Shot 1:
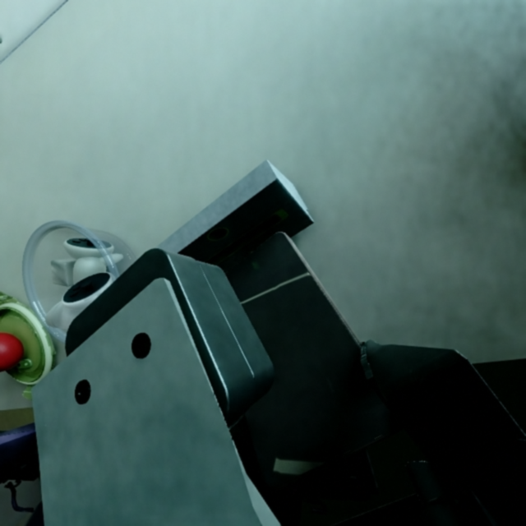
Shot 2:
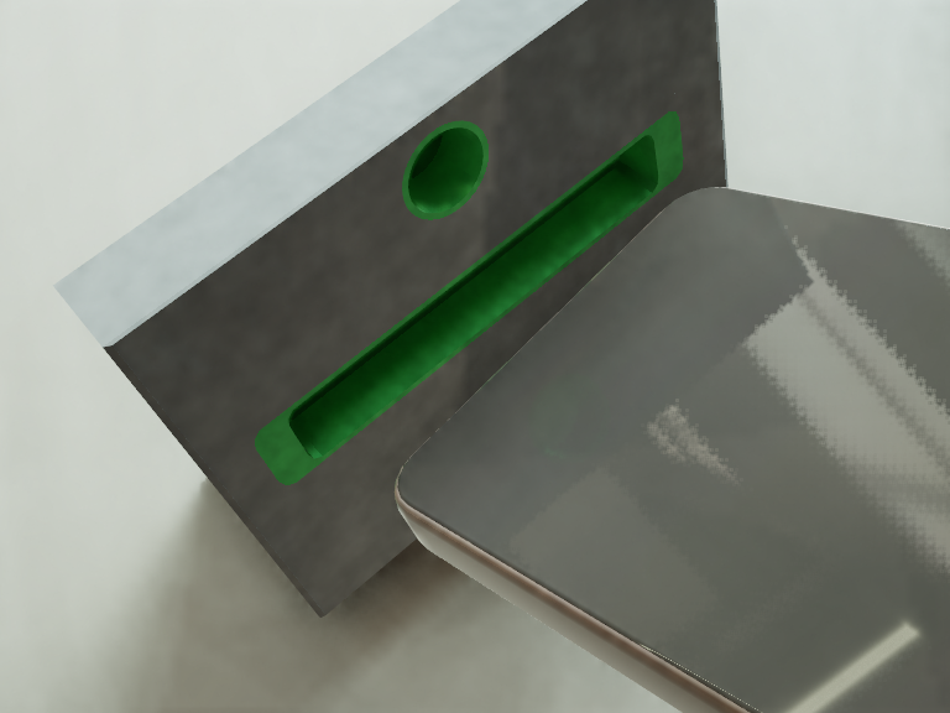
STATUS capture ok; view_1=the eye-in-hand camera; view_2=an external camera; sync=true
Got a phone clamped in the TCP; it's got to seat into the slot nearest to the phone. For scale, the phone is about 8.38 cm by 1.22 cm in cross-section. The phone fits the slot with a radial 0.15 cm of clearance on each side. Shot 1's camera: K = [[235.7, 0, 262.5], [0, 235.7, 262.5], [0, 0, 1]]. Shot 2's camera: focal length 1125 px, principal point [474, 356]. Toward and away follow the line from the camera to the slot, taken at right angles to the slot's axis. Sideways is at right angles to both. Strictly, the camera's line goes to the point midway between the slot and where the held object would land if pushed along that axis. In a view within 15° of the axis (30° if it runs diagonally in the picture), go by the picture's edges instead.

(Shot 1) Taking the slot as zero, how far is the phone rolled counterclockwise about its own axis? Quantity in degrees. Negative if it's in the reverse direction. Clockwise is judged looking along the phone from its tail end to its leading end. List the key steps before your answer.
Across its leading end, its midline runs from [216, 285] to [280, 233]
Matched to the slot, that would run from [216, 286] to [280, 233]
So it's rolled about 1° clockwise
Answer: -1

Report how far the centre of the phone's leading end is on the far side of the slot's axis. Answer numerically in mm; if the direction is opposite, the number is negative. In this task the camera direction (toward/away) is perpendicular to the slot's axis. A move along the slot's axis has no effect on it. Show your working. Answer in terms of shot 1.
Shot 1: leading end at [247, 260], slot at [239, 243]
Shot 2: leading end at [554, 345], slot at [486, 292]
Let g be the gap along the axis, d the offset away from shot 1's camera, and s the offset to the right in shot 1
s ≈ 0.3 mm
In shot 1 it looks 16.3 mm out along the axis: 0.89 g + 0.46 d = 16.3
In shot 2 it looks -0.2 mm across the axis (down is positive): 0.7 d - 0.71 s = -0.2
Solving: g = 18.3 mm, d = 0.0 mm
Answer: 0.0

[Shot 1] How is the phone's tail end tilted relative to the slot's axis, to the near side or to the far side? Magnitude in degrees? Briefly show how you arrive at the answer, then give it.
If it were straight, the phone would be seen about 67° from end-on
It's seen about 48° from end-on
Its tail end leans 67 - 48 = 19° to the near side, so its leading end points to the far side
Answer: 19 deg to the near side
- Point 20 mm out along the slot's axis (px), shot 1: [247, 262]
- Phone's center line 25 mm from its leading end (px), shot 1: [256, 281]
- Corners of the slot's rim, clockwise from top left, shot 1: [199, 266], [275, 213], [282, 219], [209, 268]
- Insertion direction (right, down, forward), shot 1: [-0.39, -0.85, 0.36]
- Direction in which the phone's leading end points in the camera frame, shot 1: [-0.35, -0.69, 0.63]
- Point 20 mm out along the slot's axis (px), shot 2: [559, 350]
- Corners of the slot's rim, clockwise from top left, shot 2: [283, 417], [652, 129], [659, 186], [313, 463]
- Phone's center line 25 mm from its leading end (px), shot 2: [661, 385]
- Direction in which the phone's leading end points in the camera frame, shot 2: [-0.63, -0.26, 0.74]
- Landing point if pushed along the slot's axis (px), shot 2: [488, 292]
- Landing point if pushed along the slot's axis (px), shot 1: [239, 243]
